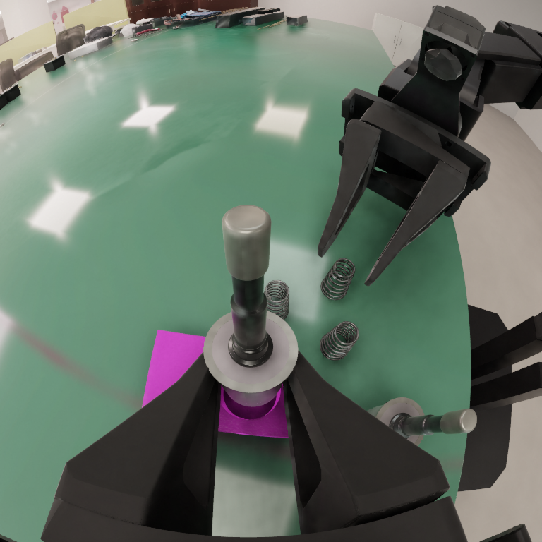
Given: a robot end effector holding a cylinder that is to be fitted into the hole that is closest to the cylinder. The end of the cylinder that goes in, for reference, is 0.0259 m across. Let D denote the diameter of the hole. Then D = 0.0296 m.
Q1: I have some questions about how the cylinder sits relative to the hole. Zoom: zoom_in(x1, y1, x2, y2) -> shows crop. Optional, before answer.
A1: zoom_in(70, 180, 390, 500)
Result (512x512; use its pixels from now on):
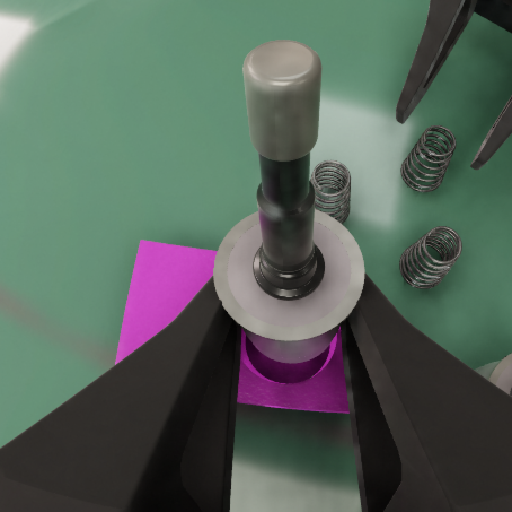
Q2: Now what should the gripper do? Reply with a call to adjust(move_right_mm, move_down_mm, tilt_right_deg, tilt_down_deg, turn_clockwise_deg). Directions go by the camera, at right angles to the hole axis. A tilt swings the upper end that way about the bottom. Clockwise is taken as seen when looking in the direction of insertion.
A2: adjust(-1.8, 2.6, 0, 11, 0)
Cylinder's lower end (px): (291, 320)
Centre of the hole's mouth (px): (285, 333)
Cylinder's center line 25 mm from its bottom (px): (289, 283)
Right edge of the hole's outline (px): (337, 334)
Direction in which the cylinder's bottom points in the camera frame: [-0.04, 0.67, 0.74]
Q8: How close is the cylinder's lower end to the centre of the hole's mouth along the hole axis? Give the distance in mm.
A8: Can't tell exactly from nearly end-on: roughly 5 to 18 mm. A side view would help.
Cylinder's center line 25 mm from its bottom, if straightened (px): (289, 303)
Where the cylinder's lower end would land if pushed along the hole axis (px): (291, 325)
